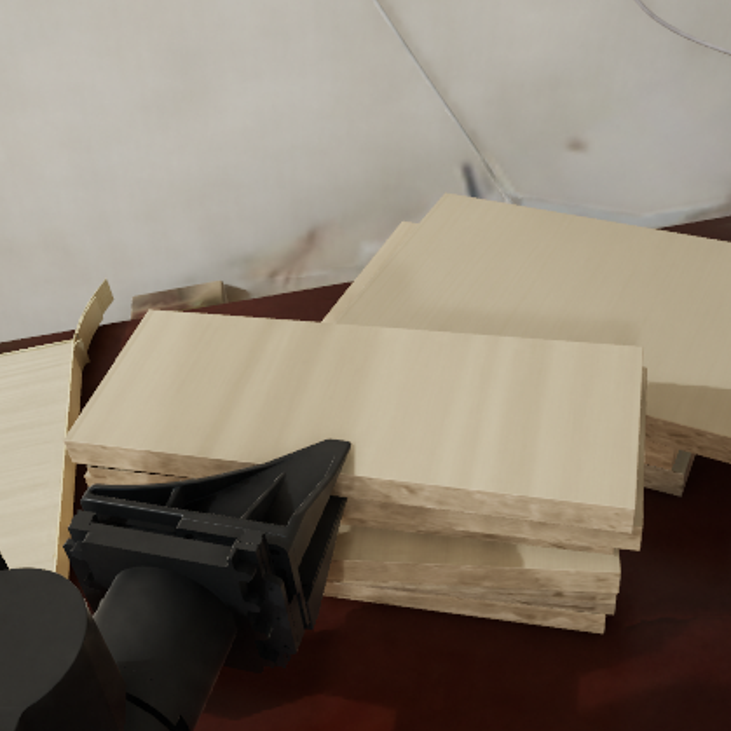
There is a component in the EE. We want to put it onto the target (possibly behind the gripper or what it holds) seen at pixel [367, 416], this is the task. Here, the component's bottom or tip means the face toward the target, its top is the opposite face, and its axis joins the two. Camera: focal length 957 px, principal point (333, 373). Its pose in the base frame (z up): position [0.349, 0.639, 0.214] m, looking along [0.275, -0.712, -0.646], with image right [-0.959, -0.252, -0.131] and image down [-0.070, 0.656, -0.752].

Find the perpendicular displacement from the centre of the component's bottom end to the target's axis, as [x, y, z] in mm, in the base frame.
[-3.9, -4.6, 0.0]
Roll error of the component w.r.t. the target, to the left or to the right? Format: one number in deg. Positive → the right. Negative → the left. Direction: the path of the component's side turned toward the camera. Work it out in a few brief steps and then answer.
Across its bottom, its midline runs from (117, 392) to (636, 445)
Matched to the target, that would run from (115, 394) to (636, 443)
So it's rolled about 1° to the left
Final answer: -1
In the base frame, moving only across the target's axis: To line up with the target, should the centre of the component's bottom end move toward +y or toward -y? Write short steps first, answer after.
Move to the right ≈ 5.2 mm, along [-0.94, -0.33, 0.00]
Move further from the camera ≈ 3.1 mm, along [0.33, -0.94, 0.00]
y: 5.2 × -0.33 + 3.1 × -0.94 = -4.6 mm
Final answer: -y
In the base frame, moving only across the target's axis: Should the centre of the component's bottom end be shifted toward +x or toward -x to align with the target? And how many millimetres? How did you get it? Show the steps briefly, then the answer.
Move to the right ≈ 5.2 mm, along [-0.94, -0.33, 0.00]
Move further from the camera ≈ 3.1 mm, along [0.33, -0.94, 0.00]
x: 5.2 × -0.94 + 3.1 × 0.33 = -3.9 mm
Final answer: 3.9 mm -x
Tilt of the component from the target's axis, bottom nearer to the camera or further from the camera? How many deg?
0°
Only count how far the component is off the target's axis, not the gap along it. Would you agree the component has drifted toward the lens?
Yes
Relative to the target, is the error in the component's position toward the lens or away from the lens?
Toward the lens
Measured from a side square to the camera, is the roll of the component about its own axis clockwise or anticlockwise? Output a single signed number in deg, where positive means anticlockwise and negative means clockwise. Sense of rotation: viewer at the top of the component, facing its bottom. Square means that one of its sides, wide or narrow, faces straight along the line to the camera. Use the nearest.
-20
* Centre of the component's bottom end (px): (357, 416)
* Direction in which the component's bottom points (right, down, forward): [0.12, 0.75, 0.65]
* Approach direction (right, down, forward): [0.13, 0.75, 0.65]
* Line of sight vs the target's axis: 47°
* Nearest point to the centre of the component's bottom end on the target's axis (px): (366, 411)
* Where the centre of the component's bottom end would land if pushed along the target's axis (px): (357, 422)
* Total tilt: 1°
